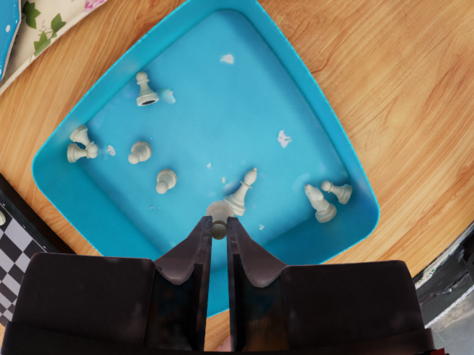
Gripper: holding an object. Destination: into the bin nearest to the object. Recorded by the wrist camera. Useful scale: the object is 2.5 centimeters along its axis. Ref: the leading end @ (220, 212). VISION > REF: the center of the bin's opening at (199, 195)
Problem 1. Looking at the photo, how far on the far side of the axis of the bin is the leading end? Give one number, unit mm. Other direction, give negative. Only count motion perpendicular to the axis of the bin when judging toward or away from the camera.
6
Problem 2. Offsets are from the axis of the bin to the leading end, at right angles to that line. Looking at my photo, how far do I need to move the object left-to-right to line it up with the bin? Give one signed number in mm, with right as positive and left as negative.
-14 mm
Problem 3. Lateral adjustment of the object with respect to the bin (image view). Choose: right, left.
Left
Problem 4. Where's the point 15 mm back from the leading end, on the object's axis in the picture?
(219, 226)
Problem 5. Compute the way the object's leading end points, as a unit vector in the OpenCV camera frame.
[0.08, -0.48, 0.87]
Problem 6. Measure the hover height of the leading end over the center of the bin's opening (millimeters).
5
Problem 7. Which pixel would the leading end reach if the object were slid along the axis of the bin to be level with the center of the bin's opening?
(220, 208)
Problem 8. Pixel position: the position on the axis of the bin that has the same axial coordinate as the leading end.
(199, 199)
